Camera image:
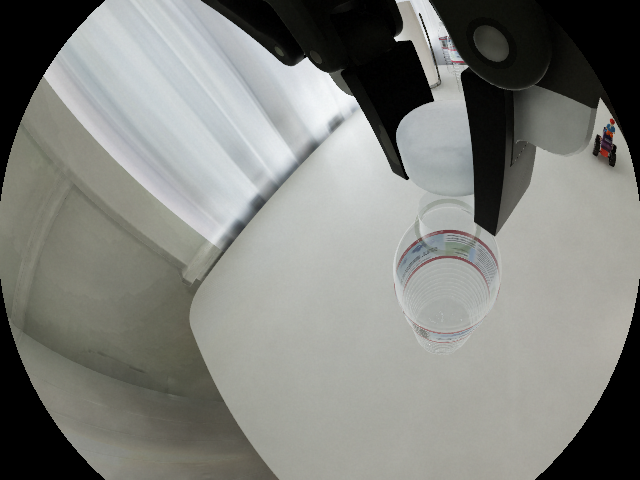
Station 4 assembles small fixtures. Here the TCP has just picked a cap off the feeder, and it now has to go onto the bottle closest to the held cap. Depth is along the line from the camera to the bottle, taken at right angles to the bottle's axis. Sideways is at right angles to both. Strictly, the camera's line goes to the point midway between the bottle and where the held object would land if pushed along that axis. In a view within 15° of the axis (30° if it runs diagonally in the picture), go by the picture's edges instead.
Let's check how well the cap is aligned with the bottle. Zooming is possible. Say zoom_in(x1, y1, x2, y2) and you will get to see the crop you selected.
zoom_in(320, 80, 540, 300)
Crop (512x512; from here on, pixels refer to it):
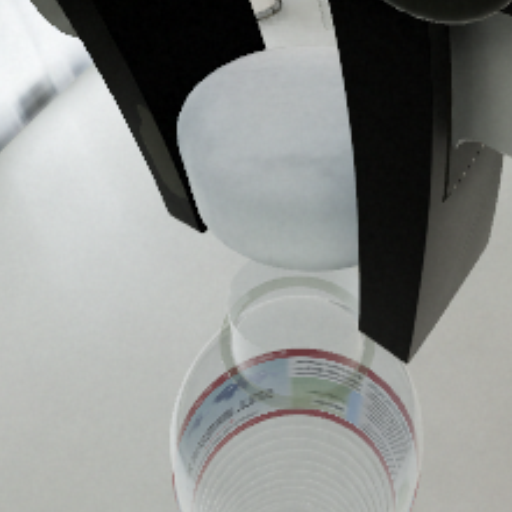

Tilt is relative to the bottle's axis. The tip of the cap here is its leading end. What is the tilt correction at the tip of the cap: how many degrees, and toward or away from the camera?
3.8° toward the camera

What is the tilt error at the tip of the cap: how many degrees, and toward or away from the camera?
3.8° away from the camera

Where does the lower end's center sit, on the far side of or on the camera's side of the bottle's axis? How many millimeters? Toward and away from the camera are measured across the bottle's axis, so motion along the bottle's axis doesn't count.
Camera's side, 3.5 mm

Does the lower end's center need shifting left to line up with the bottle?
Yes

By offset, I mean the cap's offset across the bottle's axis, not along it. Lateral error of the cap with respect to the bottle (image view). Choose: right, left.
Right
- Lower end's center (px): (310, 182)
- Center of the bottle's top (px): (295, 296)
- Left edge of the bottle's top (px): (225, 298)
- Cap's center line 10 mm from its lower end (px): (298, 111)
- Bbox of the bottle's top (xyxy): [226, 245, 364, 355]
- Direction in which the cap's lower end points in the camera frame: [0.50, 0.49, 0.71]
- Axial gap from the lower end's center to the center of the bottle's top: 24.0 mm
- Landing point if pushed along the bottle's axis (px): (317, 313)
